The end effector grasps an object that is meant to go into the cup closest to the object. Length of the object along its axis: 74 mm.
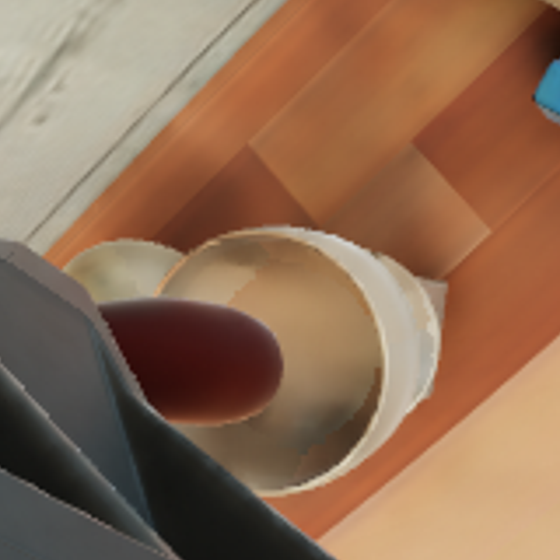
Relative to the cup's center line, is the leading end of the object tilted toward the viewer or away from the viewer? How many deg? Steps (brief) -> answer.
Leading end at (238, 367)
30 mm back along its center line: (132, 355)
If it were straight, that would be at (156, 386)
The difference has a component of 17.6 px away from the viewer
At about 6.42 px/mm, that's 17.6 / 6.42 = 2.7 mm
Its back end leans asin(2.7 / 30) = 5° that way, so its leading end points toward the viewer
Final answer: 5° toward
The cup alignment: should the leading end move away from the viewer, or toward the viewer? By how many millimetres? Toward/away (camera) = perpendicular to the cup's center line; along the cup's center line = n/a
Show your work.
Leading end at (238, 367), cup at (256, 364)
Gap along the axis ≈ 13.7 mm
Pushed straight in, it lands at (268, 360)
Its miss has a component of 12.1 px toward the viewer
Scale that way ≈ 5.38 px/mm
Offset = 12.1 / 5.38 = 2.2 mm
Final answer: 2.2 mm away
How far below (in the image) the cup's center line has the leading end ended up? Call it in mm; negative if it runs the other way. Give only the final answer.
-0.2
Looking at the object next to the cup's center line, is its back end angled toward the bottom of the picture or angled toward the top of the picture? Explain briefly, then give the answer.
Leading end at (238, 367)
30 mm back along its center line: (132, 355)
If it were straight, that would be at (156, 386)
The difference has a component of 35.6 px toward the top of the picture
At about 7.22 px/mm, that's 35.6 / 7.22 = 4.9 mm
Its back end leans asin(4.9 / 30) = 9° that way, so its leading end points toward the bottom of the picture
Final answer: up
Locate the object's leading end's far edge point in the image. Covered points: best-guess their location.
(193, 378)
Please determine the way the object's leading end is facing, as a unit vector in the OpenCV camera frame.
[0.49, 0.20, 0.85]
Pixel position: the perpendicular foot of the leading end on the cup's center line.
(226, 371)
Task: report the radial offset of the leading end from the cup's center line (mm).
2.3
